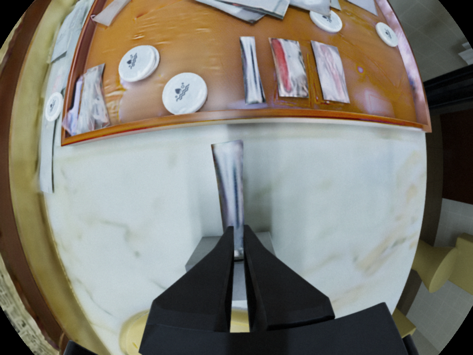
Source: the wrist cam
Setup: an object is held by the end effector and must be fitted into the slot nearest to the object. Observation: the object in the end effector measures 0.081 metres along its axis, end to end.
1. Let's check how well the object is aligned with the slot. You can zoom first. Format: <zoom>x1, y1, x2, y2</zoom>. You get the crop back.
<zoom>170, 160, 300, 290</zoom>
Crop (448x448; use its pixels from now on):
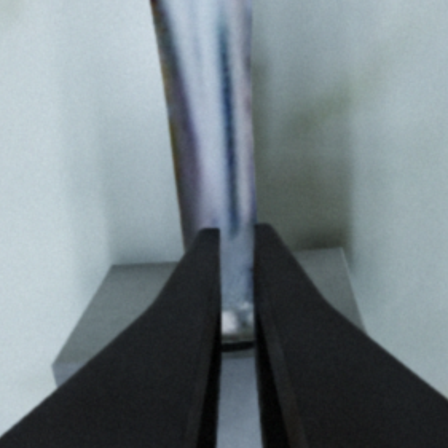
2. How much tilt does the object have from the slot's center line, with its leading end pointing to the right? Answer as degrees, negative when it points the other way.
-2
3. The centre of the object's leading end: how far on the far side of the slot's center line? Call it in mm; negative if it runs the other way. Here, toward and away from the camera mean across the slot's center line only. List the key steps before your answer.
Leading end at (231, 344), slot at (232, 345)
Gap along the axis ≈ 3.0 mm
Pushed straight in, it lands at (232, 356)
Its miss has a component of 11.0 px nearer to the camera
Scale that way ≈ 2.38 px/mm
Offset = 11.0 / 2.38 = 4.6 mm
Answer: -4.6
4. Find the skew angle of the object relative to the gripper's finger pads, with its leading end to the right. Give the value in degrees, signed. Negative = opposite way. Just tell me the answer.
3
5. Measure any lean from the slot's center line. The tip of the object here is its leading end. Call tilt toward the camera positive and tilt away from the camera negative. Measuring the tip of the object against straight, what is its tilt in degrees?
-15°
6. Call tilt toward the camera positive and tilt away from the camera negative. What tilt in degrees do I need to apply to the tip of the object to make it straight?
+15°
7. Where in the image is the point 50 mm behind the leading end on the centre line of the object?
(211, 123)
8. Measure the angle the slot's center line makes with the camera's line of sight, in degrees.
60°
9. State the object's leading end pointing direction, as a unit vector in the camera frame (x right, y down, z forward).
[0.06, 0.94, 0.33]
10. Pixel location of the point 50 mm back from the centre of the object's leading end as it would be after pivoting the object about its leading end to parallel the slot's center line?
(201, 102)
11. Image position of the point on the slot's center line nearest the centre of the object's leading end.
(231, 333)
